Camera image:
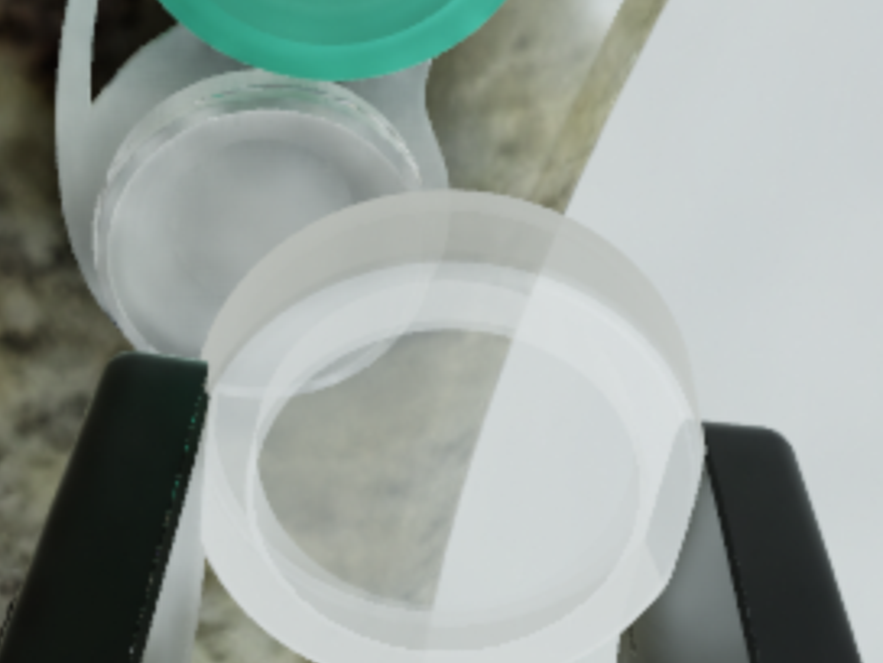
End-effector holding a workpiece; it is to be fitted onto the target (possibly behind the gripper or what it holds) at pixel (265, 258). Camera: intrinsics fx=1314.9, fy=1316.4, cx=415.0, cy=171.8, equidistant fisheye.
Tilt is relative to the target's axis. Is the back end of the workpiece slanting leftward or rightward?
It slants leftward.
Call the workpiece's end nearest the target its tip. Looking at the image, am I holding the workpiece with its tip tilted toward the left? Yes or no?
No
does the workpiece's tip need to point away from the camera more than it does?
no
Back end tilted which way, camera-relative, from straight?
Toward the camera.
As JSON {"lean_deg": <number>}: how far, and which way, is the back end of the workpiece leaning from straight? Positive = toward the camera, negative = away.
{"lean_deg": 7}
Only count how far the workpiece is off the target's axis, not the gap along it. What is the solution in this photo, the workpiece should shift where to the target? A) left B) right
A
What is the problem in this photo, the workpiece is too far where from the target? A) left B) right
B
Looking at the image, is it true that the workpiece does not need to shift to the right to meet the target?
Yes
